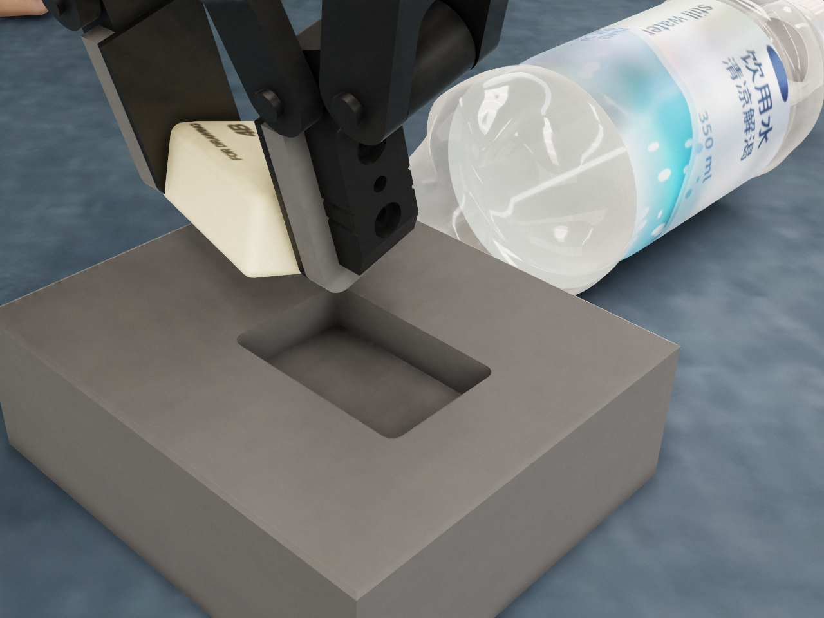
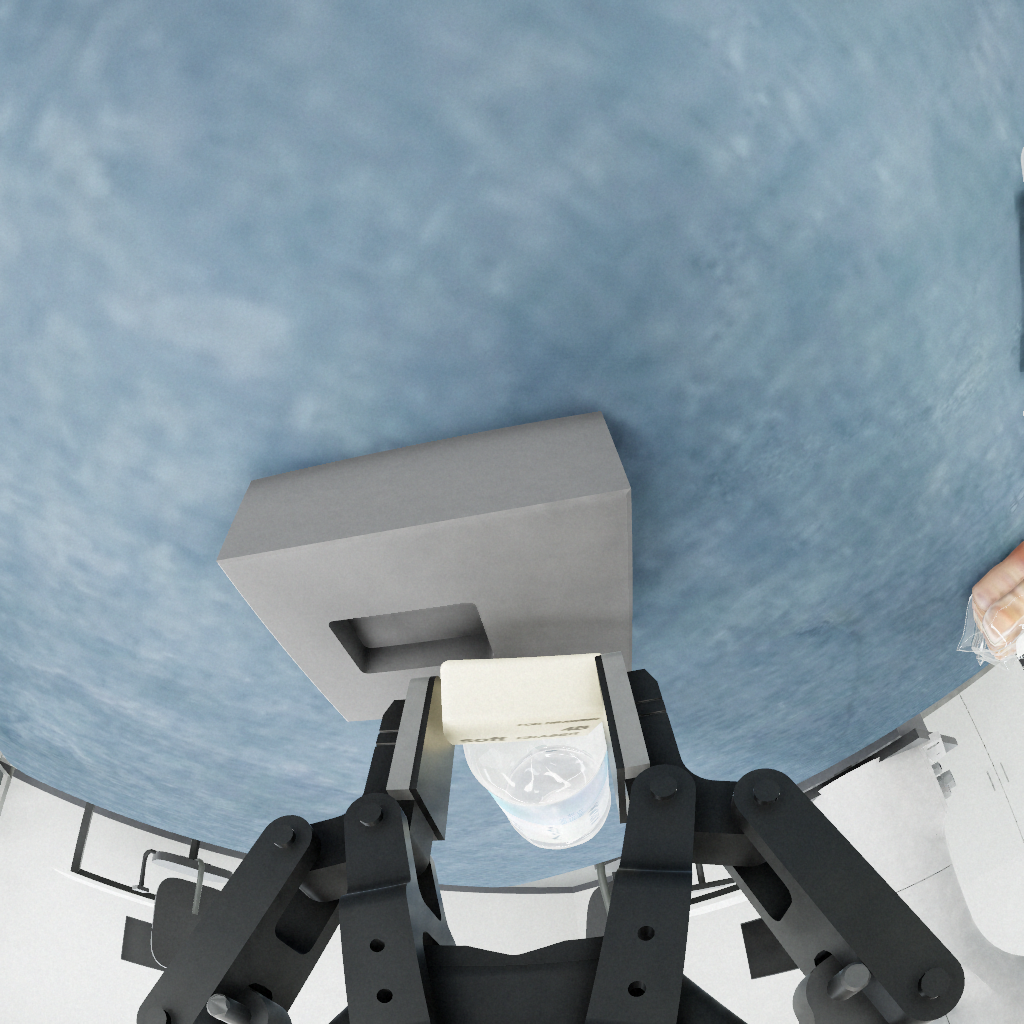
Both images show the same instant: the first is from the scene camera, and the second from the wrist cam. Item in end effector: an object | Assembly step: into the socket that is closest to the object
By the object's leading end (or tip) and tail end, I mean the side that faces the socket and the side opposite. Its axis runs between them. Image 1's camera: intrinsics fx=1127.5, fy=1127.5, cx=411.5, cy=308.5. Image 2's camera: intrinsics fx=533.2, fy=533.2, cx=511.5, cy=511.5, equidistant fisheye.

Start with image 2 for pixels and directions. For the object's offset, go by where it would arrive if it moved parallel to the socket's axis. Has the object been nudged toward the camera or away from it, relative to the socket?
Toward it
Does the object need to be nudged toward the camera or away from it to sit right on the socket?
Away from it
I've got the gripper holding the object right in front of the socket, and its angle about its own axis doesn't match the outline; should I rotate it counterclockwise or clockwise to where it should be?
Rotate it 15° counterclockwise.
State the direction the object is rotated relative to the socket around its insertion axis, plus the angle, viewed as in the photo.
clockwise, 15°
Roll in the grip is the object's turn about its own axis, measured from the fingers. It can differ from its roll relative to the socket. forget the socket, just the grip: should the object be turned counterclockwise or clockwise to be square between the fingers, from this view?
counterclockwise
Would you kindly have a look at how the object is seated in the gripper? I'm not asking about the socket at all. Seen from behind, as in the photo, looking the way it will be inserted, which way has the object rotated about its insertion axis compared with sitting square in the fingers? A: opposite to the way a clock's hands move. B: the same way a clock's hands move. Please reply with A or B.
B
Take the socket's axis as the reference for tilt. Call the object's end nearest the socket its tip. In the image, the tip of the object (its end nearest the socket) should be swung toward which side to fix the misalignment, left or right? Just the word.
right
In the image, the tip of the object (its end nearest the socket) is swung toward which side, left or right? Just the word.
left
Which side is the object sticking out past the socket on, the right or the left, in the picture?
right
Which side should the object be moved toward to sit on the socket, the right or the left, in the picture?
left
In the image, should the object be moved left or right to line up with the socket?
Left
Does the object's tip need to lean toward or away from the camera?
It needs to lean away from the camera.
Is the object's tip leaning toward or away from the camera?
It's leaning toward the camera.
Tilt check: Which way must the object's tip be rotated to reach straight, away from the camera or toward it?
The tip must be rotated 12° away from the camera.
